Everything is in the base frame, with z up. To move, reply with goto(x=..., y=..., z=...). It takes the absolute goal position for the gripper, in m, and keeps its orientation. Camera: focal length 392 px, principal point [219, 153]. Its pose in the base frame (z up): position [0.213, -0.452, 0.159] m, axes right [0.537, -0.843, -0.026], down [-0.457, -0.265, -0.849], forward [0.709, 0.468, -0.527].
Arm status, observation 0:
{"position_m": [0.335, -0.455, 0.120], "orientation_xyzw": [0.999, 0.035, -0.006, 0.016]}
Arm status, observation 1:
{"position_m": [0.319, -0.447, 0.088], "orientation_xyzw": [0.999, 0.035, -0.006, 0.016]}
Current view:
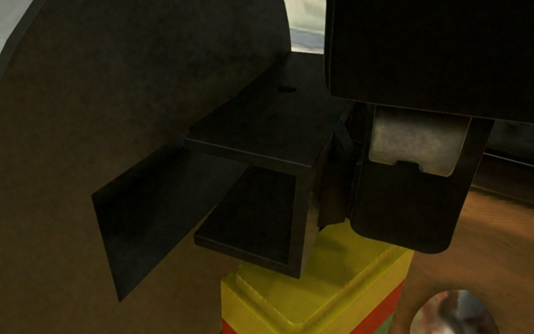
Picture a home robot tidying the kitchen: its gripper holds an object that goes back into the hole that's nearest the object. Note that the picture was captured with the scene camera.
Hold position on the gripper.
goto(x=0.319, y=-0.447, z=0.088)
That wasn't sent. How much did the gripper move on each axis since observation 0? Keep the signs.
[-0.016, 0.008, -0.032]
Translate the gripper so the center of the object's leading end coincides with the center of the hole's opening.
goto(x=0.297, y=-0.443, z=0.083)
